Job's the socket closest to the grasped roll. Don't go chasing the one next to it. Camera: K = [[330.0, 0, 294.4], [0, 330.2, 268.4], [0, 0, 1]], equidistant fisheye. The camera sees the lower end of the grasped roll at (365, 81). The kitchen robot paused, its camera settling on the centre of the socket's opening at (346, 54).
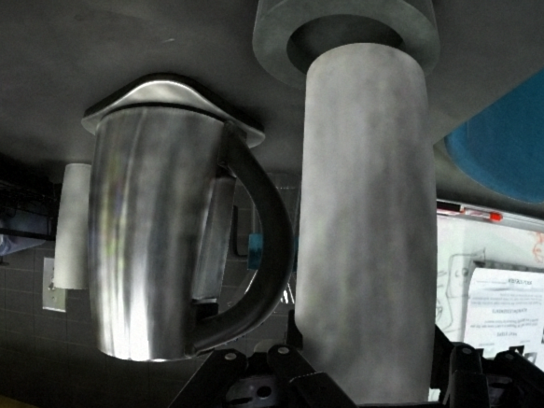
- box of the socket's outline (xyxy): [286, 14, 407, 84]
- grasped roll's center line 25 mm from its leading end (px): (367, 118)
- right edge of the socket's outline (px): (406, 57)
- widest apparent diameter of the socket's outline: 120 px
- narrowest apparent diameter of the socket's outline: 70 px
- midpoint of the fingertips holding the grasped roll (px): (356, 325)
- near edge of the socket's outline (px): (343, 14)
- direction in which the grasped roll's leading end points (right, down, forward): [0.05, -1.00, 0.08]
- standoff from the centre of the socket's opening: 13.3 mm
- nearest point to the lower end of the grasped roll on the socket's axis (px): (346, 72)
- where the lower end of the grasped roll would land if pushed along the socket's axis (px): (365, 62)
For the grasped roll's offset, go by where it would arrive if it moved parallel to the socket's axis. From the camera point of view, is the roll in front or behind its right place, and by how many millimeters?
Behind, 7.8 mm
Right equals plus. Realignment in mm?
-10.3 mm
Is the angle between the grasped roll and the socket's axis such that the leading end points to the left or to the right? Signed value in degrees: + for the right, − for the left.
-1
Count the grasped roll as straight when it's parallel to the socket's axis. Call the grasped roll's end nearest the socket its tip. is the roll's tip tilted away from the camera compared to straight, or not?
yes
